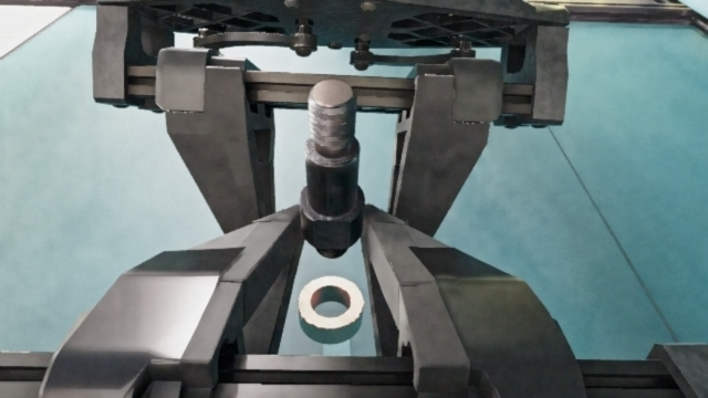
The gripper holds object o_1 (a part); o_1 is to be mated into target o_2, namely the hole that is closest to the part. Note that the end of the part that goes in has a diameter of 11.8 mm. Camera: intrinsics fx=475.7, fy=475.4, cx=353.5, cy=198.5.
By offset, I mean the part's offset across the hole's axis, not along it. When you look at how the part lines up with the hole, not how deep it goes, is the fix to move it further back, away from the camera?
No
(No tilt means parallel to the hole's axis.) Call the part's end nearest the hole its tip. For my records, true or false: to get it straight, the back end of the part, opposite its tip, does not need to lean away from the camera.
False
